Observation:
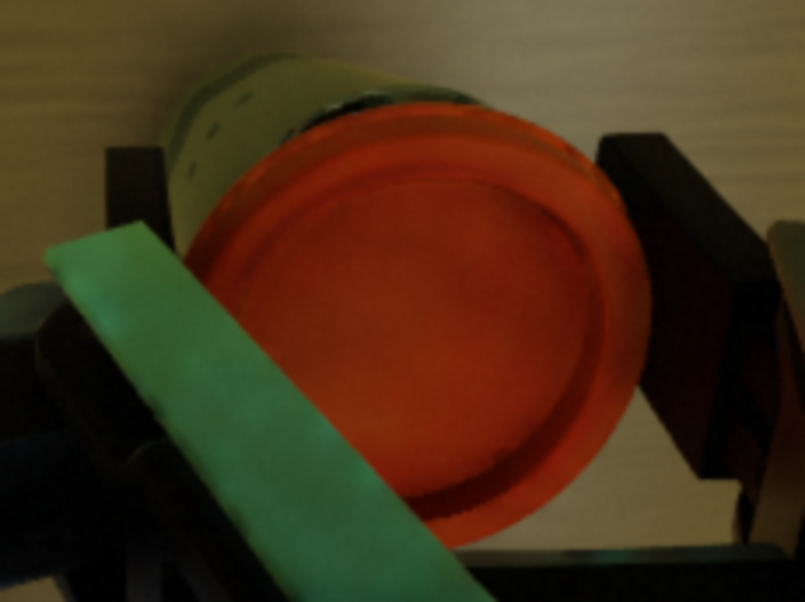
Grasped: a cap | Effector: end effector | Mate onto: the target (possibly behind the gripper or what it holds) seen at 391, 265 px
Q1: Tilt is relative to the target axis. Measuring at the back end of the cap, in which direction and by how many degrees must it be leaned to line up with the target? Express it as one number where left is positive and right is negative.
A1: -5°

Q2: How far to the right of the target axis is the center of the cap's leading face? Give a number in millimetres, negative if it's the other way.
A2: -6

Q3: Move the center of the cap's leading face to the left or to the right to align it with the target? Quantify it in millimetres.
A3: right, 6 mm

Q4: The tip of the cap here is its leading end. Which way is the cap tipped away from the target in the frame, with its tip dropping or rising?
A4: rising

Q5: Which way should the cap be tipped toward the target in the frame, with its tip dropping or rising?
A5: dropping
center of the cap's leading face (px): (402, 328)
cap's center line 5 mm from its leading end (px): (413, 349)
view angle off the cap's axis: 30°
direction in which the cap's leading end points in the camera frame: [-0.02, -0.37, 0.93]
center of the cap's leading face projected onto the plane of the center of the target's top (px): (342, 267)
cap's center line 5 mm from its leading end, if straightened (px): (418, 343)
